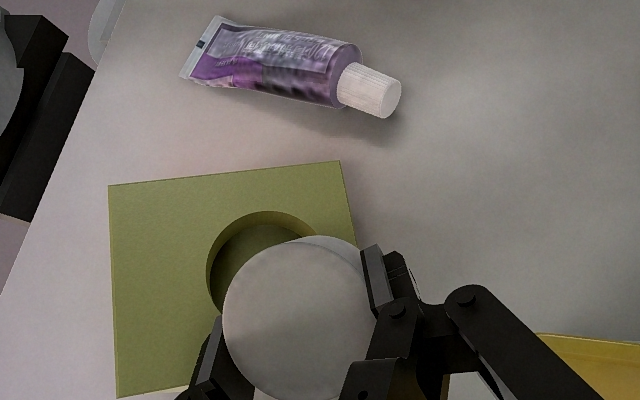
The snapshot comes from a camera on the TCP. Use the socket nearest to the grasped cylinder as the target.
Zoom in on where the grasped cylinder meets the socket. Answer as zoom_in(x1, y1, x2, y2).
zoom_in(140, 50, 490, 400)
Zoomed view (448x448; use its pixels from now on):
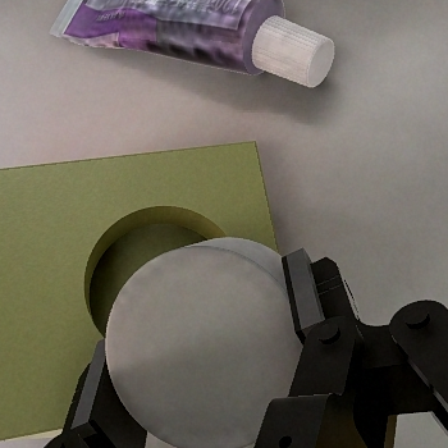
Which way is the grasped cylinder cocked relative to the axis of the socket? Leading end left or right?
right
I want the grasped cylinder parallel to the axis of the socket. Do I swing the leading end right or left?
left
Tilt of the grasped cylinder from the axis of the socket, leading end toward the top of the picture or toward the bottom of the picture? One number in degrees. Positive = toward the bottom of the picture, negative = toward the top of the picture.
-19
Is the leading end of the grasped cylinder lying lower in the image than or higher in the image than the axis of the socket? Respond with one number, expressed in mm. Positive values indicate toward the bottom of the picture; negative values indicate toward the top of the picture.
15
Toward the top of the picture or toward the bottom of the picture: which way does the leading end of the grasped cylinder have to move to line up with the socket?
up
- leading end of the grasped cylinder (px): (230, 321)
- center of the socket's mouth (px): (165, 281)
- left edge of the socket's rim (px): (84, 278)
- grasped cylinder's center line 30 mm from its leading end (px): (208, 343)
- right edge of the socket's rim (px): (243, 283)
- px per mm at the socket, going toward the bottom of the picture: 2.9
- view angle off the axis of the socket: 12°
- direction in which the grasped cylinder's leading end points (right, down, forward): [0.21, 0.01, 0.98]
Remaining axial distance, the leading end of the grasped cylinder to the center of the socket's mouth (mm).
Hard to tell from nearly end-on: probably 7 to 29 mm. A look from the side would help.
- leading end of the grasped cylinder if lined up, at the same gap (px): (166, 273)
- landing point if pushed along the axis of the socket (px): (225, 326)
